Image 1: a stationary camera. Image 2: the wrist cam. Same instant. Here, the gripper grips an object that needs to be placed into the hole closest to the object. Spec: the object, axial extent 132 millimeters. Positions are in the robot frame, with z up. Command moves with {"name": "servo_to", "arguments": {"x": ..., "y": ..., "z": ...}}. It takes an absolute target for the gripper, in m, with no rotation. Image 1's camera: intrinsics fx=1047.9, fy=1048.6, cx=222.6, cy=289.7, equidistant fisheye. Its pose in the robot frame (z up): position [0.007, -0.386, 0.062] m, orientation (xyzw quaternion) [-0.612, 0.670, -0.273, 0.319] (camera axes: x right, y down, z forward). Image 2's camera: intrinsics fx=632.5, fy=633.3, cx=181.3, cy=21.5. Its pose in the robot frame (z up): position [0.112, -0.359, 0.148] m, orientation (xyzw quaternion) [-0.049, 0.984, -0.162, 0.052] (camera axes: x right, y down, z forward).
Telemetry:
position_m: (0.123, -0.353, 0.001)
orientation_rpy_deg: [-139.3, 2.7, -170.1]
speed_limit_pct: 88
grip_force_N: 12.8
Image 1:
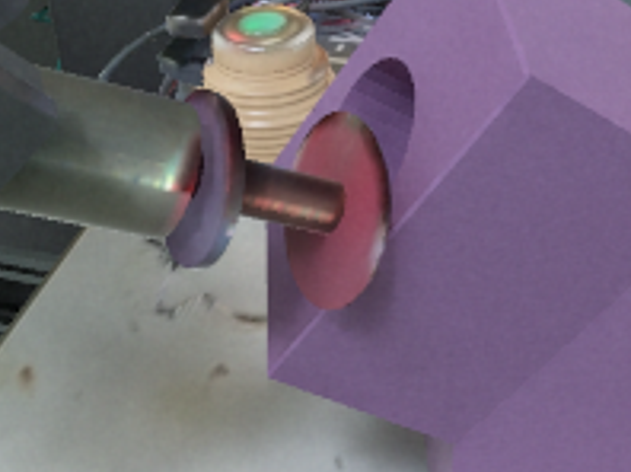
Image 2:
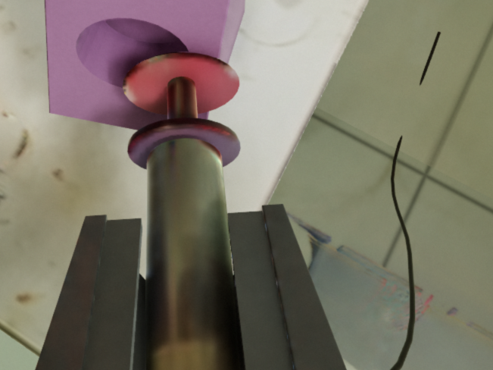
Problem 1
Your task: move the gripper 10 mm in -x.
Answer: {"name": "servo_to", "arguments": {"x": 0.113, "y": -0.353, "z": 0.001}}
